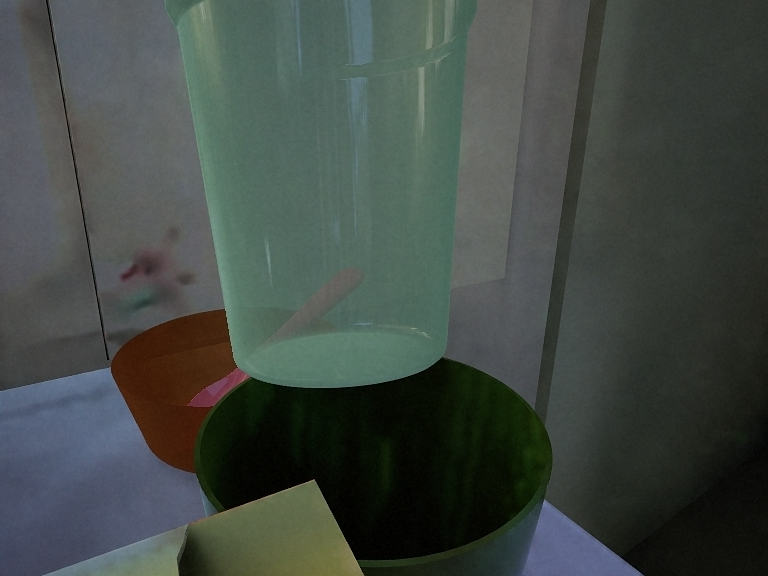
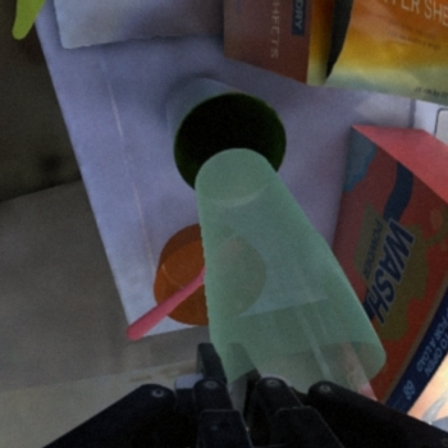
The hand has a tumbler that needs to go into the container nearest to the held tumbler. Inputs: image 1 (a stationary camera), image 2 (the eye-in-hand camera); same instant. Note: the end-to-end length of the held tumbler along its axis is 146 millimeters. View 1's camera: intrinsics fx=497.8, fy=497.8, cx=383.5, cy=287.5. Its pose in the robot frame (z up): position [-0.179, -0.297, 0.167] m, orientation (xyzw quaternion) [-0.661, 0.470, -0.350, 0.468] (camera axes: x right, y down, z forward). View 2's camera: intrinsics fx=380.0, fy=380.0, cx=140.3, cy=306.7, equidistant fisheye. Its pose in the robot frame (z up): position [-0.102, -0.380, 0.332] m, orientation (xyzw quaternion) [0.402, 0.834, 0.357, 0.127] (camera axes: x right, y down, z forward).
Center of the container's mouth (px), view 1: (374, 422)
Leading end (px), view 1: (342, 354)
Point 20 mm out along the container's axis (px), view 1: (376, 342)
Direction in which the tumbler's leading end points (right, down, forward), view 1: [0.03, 0.99, 0.15]
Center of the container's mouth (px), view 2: (232, 148)
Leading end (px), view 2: (233, 180)
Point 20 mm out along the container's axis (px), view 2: (241, 160)
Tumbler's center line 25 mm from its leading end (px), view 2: (243, 204)
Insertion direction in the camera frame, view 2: [-0.07, -0.70, 0.71]
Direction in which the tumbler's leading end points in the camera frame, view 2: [-0.06, -0.81, 0.58]
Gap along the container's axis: 8.1 mm
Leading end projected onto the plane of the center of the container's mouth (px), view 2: (230, 175)
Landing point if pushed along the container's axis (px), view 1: (342, 382)

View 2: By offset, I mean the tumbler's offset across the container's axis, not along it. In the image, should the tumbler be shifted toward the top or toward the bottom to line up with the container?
Toward the top

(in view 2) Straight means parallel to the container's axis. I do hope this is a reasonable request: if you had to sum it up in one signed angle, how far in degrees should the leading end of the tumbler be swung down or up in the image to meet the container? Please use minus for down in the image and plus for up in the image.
-10°

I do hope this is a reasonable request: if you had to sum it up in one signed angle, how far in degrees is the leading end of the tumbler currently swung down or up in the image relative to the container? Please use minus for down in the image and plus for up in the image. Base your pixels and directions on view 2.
+10°

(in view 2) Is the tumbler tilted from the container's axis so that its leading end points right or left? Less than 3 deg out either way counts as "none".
none

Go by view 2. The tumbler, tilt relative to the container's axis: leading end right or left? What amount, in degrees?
1 deg right

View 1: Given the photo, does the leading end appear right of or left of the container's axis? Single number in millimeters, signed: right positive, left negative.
-7.9

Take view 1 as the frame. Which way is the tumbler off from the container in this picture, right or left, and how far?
Left, 7.9 mm
